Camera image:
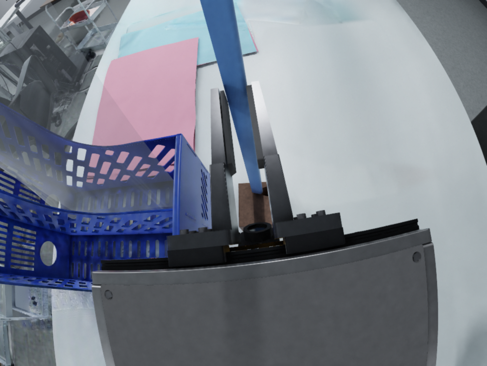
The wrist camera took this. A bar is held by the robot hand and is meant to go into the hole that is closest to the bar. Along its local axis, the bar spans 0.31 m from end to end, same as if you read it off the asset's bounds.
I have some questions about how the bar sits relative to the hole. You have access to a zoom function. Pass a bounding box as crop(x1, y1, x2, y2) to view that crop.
crop(200, 140, 300, 240)
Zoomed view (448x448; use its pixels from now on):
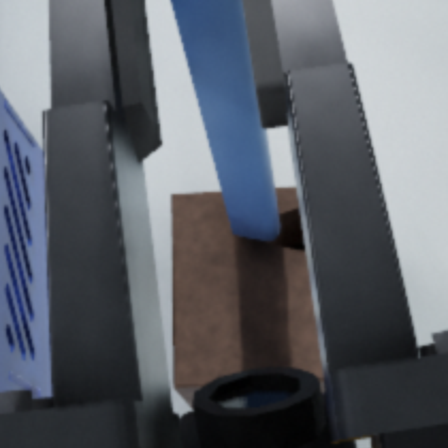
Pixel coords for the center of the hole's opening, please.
(290, 229)
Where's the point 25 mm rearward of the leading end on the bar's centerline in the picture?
(249, 195)
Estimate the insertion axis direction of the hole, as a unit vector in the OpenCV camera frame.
[0.13, 0.34, 0.93]
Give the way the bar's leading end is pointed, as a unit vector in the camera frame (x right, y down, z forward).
[0.12, 0.35, 0.93]
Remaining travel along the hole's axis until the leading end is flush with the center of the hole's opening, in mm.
2.6 mm
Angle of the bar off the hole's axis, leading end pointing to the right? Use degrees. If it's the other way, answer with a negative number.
-1.2
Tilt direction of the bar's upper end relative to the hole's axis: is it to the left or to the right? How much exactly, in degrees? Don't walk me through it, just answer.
right, 1.2°
